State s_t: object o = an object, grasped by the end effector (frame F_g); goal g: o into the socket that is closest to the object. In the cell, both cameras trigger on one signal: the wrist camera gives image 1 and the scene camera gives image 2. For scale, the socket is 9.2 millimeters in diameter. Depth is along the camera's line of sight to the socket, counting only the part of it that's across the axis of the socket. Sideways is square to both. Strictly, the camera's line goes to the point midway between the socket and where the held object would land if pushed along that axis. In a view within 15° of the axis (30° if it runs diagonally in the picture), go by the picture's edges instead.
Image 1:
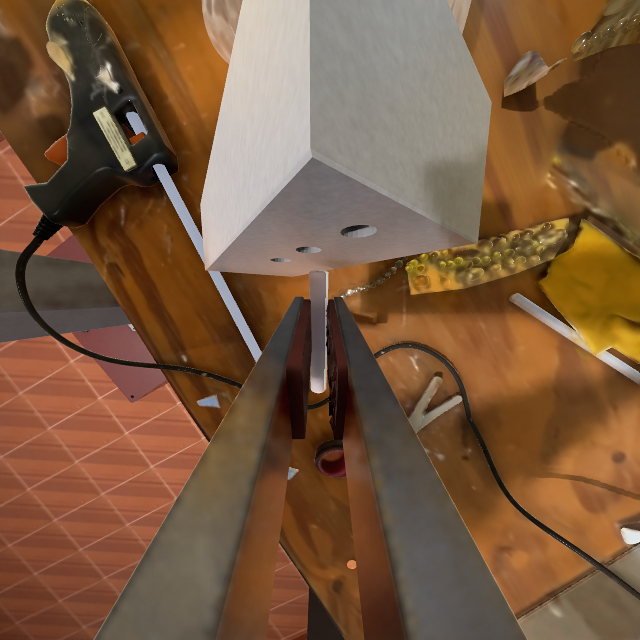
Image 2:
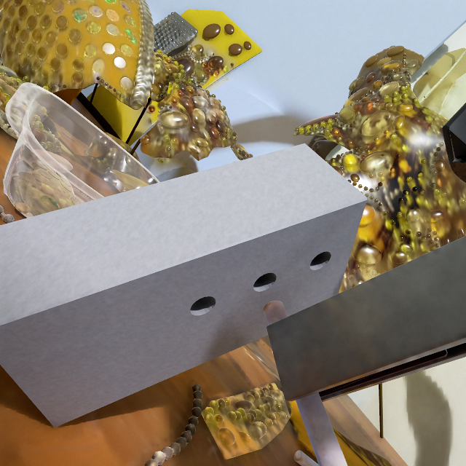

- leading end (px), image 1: (318, 271)
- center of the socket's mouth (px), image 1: (308, 250)
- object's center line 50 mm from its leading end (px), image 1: (318, 382)
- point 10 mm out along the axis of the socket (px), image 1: (308, 278)
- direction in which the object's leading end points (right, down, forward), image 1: [0.00, -0.95, -0.32]
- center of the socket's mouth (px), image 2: (264, 282)
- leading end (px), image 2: (272, 305)
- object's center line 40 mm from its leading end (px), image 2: (318, 426)
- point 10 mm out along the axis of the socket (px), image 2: (279, 303)
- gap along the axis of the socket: 7 mm
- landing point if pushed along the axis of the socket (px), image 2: (263, 291)
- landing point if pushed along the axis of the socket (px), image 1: (318, 252)
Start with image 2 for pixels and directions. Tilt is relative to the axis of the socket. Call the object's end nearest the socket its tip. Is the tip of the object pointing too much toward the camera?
Yes
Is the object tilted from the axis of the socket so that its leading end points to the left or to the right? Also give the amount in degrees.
right, 12°
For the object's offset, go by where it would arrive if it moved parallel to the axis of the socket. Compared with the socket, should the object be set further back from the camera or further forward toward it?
Further forward
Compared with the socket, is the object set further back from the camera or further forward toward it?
Further back
